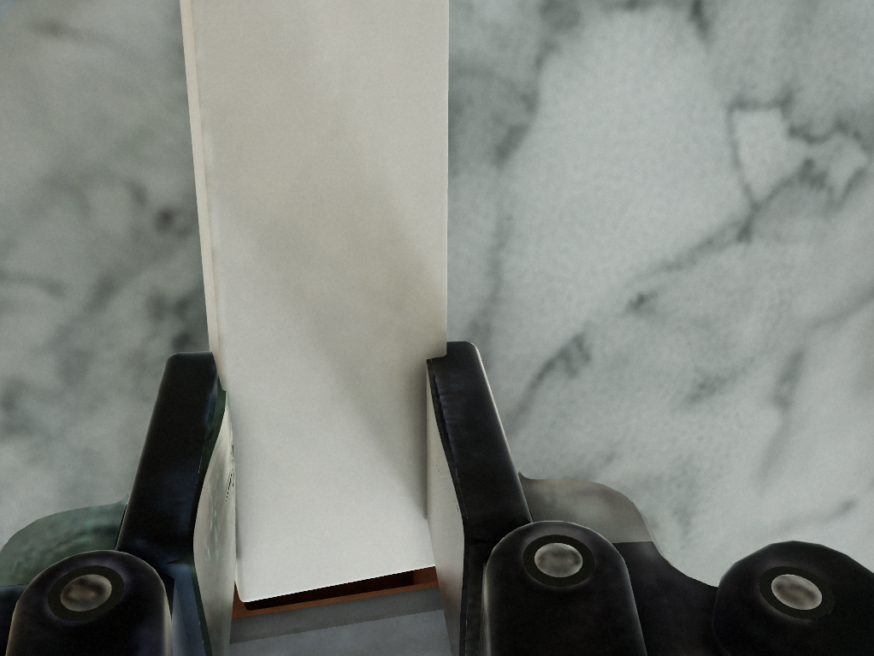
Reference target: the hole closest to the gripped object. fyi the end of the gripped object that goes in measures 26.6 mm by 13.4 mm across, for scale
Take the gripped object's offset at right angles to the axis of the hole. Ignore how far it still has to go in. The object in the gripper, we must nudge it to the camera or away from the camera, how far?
Away from the camera, 12.6 mm.
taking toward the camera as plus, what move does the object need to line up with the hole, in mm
-12.6 mm
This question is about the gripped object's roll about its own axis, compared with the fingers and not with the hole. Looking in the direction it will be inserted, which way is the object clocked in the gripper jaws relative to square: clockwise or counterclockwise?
Counterclockwise
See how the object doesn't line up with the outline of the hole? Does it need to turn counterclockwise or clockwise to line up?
clockwise
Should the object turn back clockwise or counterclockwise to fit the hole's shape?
clockwise
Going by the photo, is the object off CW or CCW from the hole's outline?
It's off 3° CCW.
